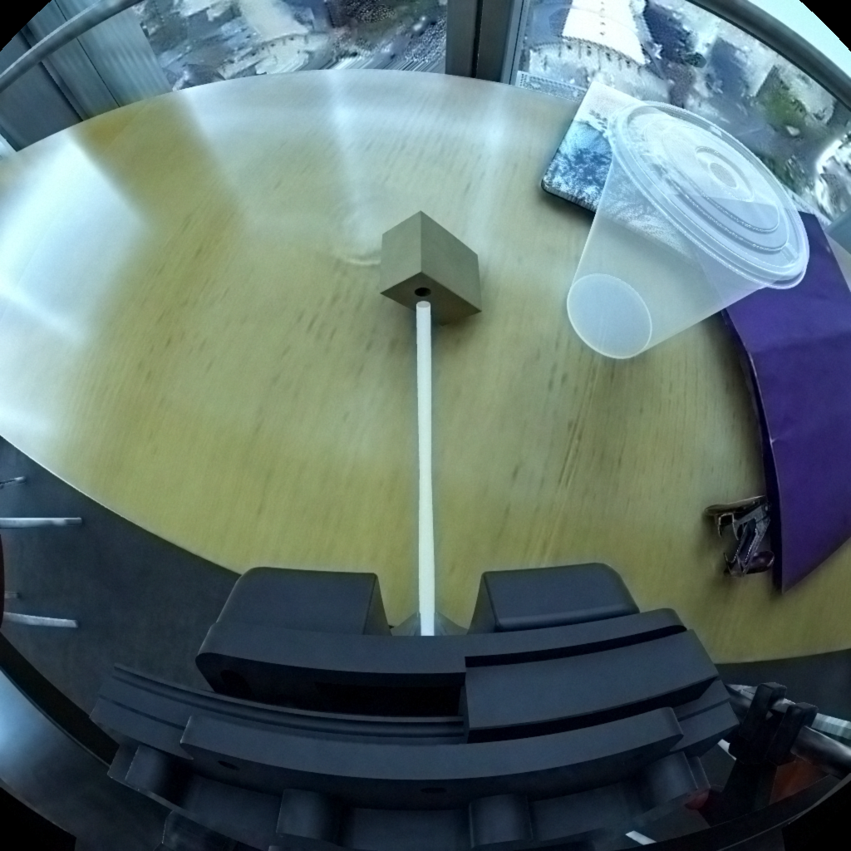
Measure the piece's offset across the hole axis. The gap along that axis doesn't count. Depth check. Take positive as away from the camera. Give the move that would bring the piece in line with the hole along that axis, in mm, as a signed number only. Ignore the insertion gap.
-3.2
